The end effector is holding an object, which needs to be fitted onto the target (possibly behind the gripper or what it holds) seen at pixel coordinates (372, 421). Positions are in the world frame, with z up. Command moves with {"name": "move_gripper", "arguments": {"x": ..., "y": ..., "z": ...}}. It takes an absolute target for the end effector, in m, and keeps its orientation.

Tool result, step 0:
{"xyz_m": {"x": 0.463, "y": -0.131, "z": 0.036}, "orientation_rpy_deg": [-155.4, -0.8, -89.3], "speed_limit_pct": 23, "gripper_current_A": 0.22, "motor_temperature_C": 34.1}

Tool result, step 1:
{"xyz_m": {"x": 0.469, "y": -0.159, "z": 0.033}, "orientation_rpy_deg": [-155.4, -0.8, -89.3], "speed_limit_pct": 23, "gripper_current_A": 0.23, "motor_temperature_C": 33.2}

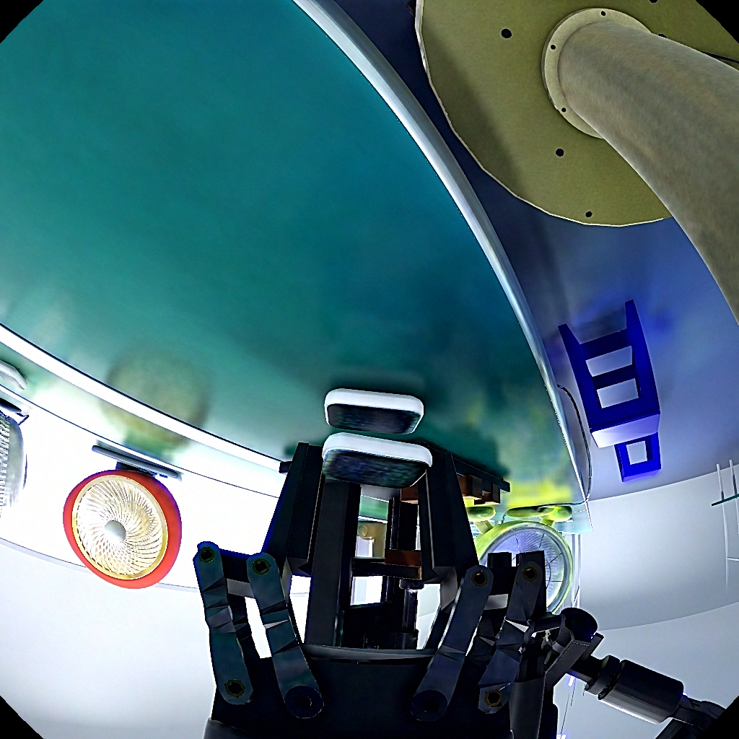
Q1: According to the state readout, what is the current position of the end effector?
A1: {"x": 0.469, "y": -0.159, "z": 0.033}

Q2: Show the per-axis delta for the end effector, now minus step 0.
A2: {"x": 0.006, "y": -0.028, "z": -0.003}

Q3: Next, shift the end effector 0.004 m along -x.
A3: {"name": "move_gripper", "arguments": {"x": 0.465, "y": -0.159, "z": 0.033}}

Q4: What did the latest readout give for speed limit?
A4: 23%
